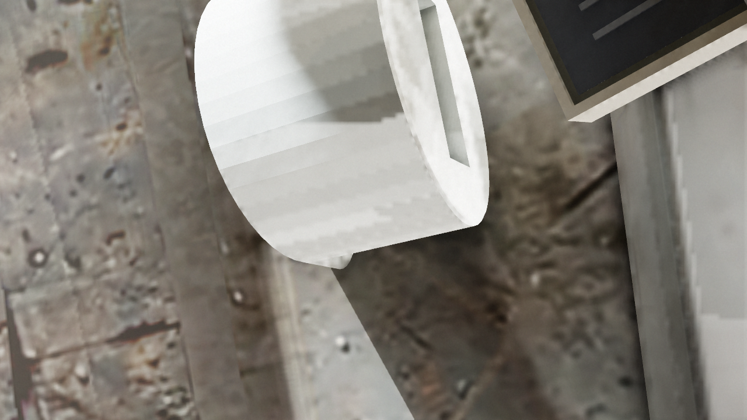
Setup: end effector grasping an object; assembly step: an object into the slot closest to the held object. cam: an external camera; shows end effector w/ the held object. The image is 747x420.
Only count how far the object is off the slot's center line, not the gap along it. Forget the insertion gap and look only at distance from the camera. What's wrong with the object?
Too far from the camera.
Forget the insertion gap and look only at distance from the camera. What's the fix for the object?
Move it toward the camera.
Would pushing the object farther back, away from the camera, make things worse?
Yes
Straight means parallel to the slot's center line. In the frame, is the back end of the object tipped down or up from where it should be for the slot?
up
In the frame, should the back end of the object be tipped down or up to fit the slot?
down
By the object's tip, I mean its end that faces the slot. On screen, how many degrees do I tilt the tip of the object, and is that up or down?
14.9°, up
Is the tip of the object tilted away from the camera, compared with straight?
Yes
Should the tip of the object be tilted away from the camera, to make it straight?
No
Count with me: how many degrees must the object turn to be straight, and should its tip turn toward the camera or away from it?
13.6 degrees, toward the camera.
